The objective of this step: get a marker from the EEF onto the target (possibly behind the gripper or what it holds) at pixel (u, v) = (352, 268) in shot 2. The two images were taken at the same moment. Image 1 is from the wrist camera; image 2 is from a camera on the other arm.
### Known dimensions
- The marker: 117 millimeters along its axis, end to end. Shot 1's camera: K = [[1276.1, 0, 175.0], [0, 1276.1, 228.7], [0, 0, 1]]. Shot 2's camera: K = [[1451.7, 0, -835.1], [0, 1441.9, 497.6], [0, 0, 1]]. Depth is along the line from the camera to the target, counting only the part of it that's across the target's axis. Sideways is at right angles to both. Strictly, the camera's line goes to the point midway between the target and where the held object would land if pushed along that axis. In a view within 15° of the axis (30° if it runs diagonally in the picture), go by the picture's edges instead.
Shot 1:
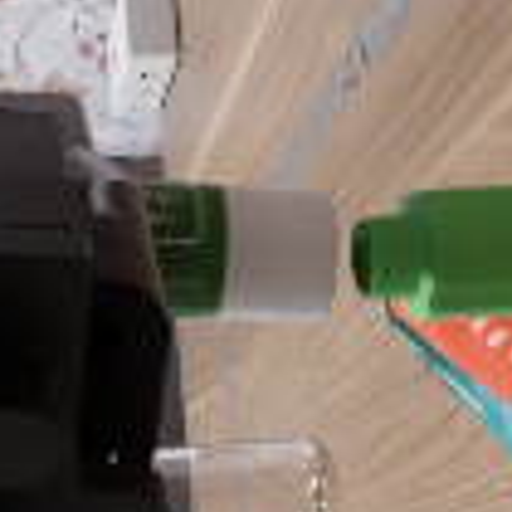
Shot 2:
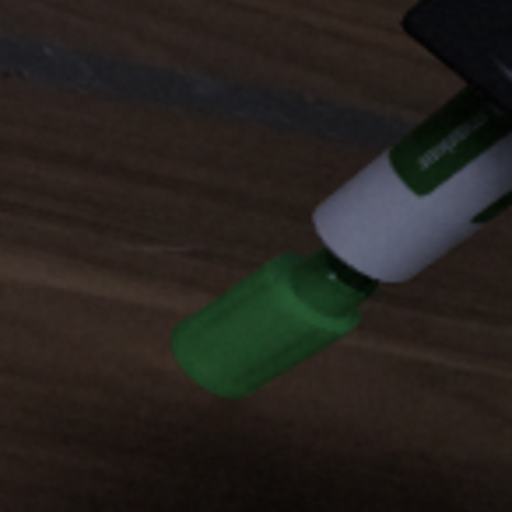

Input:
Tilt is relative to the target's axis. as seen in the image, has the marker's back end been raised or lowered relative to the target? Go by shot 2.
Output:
it's been raised.
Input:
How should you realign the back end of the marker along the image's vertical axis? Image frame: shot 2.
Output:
Tilt it down
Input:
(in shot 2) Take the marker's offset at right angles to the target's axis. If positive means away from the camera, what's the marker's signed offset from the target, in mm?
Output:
-1.4 mm
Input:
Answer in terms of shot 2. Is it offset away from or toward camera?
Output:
Toward
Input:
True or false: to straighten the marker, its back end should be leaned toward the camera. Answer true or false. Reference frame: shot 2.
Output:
true
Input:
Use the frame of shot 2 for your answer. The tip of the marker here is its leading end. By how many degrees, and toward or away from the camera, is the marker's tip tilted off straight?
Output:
3.6 degrees, toward the camera.
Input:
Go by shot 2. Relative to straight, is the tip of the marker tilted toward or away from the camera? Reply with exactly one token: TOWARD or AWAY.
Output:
TOWARD
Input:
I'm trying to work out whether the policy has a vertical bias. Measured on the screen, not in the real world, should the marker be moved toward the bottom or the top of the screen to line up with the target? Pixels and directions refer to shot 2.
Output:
Bottom
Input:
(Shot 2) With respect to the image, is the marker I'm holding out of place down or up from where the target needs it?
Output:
up
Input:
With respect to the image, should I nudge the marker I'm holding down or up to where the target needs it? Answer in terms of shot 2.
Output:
down
